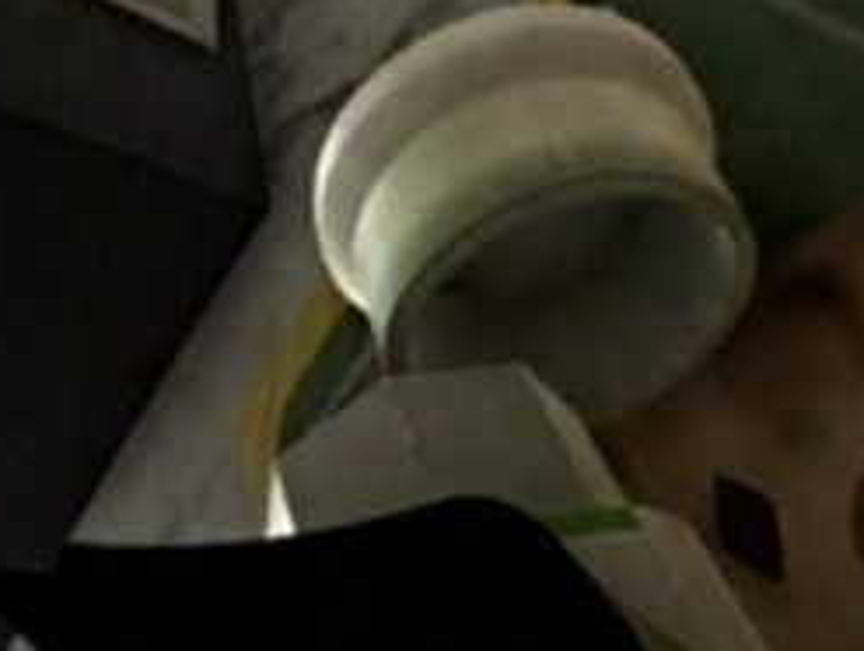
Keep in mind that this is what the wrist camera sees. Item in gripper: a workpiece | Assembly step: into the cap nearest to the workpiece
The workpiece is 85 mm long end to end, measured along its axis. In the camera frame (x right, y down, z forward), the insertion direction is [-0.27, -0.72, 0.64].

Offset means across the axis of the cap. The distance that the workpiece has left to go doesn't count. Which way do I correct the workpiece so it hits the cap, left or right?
right
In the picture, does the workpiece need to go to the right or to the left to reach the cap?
It needs to go to the right.
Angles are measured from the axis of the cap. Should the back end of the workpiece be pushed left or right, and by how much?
Left, 7°
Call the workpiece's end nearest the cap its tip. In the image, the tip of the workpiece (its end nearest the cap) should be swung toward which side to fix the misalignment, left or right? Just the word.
right
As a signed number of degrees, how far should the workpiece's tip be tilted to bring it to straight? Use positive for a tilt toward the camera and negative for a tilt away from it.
+3°
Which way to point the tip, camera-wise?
Toward the camera.
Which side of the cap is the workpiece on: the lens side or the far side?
the far side
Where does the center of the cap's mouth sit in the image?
(577, 325)
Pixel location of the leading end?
(423, 480)
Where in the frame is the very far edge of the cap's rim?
(595, 415)
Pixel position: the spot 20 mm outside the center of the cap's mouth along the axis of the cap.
(678, 564)
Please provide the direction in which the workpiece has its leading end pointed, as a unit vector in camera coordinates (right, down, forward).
[-0.38, -0.65, 0.66]
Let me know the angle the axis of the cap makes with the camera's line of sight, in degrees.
53°
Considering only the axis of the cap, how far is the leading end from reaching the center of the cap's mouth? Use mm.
6.7 mm
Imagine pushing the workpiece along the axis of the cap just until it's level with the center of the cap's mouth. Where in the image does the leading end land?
(403, 405)
